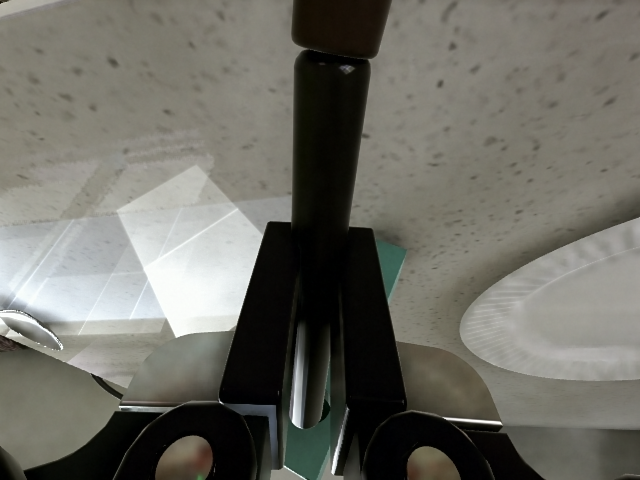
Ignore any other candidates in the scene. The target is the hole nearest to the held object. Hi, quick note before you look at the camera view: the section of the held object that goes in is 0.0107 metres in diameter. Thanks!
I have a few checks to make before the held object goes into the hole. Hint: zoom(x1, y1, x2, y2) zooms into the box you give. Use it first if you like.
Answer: zoom(220, 340, 360, 480)
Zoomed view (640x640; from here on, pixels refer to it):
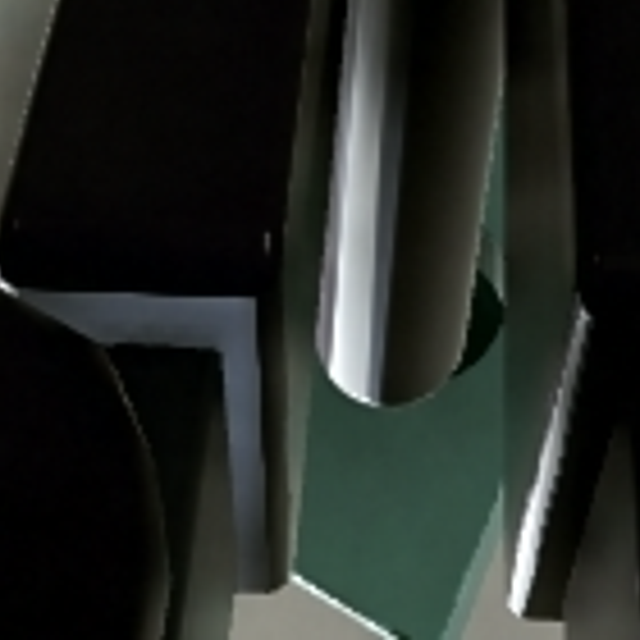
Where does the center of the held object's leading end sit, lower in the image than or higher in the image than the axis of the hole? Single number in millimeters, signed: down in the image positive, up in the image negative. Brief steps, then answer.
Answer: Leading end at [389, 338], hole at [424, 288]
Gap along the axis ≈ 13.8 mm
Pushed straight in, it lands at [399, 375]
Its miss has a component of 86.3 px down in the image
Scale that way ≈ 14.05 px/mm
Offset = 86.3 / 14.05 = 6.1 mm
So: 6.1
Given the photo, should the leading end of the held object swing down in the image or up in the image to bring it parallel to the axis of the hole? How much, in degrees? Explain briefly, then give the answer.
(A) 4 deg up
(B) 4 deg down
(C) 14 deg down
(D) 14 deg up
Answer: Leading end at [389, 338]
30 mm back along its center line: [406, 97]
If it were straight, that would be at [357, 223]
The difference has a component of 130.8 px up in the image
At about 18.4 px/mm, that's 130.8 / 18.4 = 7.1 mm
Its rear end leans asin(7.1 / 30) = 14° that way, so its leading end points down in the image
So: D
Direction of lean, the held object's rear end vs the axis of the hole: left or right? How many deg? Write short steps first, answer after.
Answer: Leading end at [389, 338]
30 mm back along its center line: [406, 97]
If it were straight, that would be at [357, 223]
The difference has a component of 44.4 px right
At about 17.63 px/mm, that's 44.4 / 17.63 = 2.5 mm
Its rear end leans asin(2.5 / 30) = 5° that way, so its leading end points left
So: 5 deg right
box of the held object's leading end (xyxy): [316, 265, 462, 417]
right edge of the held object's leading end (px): [462, 340]
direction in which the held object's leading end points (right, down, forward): [-0.06, 0.80, 0.60]
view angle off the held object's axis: 24 deg
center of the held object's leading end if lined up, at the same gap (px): [417, 244]
